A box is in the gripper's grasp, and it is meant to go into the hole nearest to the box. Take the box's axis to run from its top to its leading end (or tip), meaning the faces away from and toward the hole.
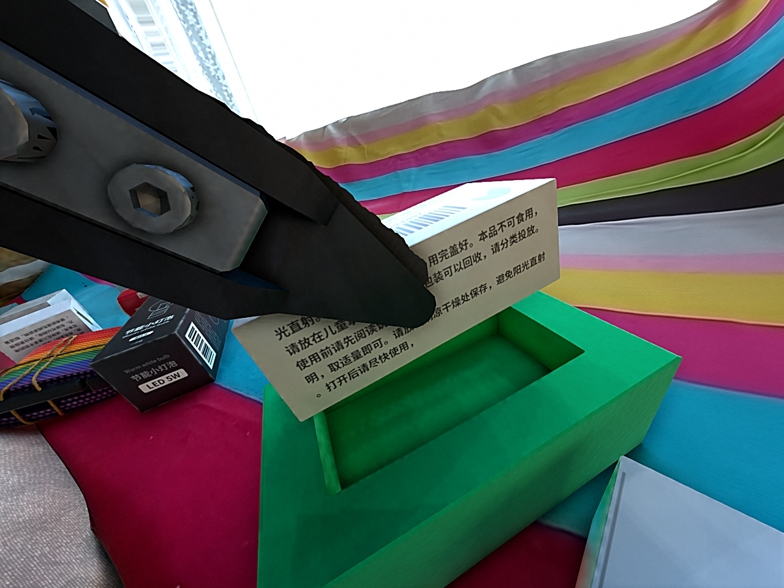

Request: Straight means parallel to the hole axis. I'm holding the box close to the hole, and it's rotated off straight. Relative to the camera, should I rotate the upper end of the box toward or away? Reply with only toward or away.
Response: toward

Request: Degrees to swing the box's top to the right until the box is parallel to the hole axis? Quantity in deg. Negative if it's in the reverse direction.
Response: 6.9

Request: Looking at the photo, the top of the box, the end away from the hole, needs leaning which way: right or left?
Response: right

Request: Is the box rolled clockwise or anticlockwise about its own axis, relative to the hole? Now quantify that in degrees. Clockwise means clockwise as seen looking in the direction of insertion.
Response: Clockwise, 0.6 degrees

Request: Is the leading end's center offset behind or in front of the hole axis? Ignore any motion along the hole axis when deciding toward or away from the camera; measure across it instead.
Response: Behind

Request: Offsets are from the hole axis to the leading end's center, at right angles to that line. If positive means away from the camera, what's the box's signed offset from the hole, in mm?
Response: +8 mm

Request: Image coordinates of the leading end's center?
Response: (415, 316)

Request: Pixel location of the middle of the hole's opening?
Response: (437, 369)

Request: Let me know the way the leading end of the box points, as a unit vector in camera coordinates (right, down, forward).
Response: [0.32, 0.84, 0.45]

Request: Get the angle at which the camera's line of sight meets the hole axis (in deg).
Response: 42.3 degrees

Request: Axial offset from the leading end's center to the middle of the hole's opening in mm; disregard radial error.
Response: 15 mm

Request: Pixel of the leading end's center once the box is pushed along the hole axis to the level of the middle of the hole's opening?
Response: (422, 352)
